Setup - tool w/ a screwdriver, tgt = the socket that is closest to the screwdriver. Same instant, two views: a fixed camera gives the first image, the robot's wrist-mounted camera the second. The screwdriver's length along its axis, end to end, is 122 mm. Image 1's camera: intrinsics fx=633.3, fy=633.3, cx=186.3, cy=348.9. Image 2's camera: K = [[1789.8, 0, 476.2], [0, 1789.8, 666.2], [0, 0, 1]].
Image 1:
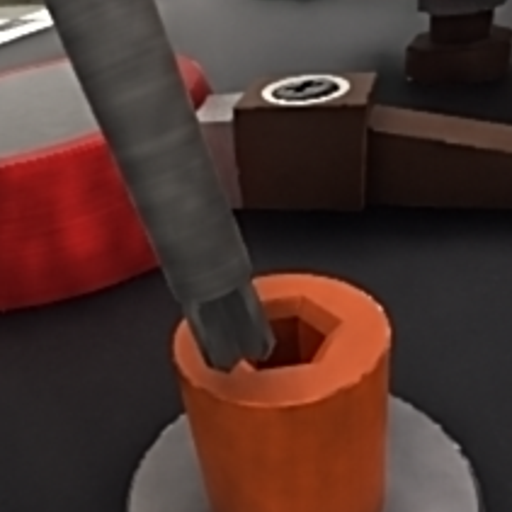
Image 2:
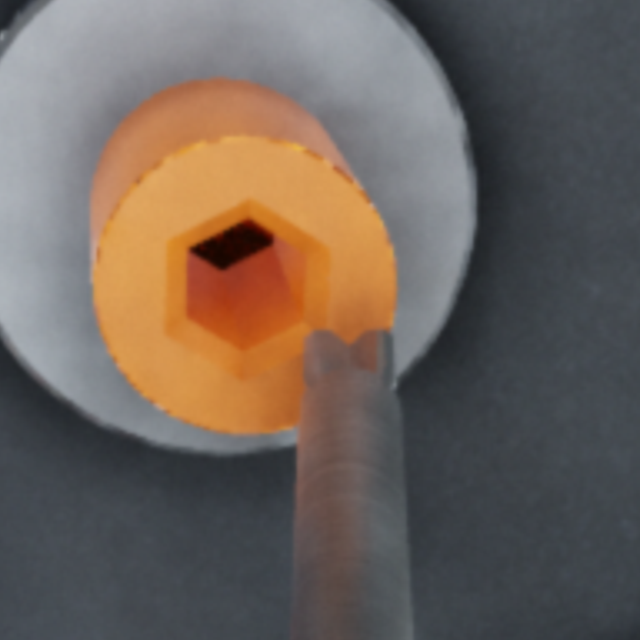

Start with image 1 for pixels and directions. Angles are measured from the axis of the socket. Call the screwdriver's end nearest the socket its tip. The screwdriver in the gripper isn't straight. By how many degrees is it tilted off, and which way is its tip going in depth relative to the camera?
6°, tip toward the camera

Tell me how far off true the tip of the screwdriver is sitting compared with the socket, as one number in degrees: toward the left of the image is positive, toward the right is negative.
-12°

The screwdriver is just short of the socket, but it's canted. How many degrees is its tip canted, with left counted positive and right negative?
-12°

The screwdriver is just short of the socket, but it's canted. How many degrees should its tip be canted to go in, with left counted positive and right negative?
+12°

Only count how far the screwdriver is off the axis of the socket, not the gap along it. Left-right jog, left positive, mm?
-4.6 mm

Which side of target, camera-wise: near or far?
Near.
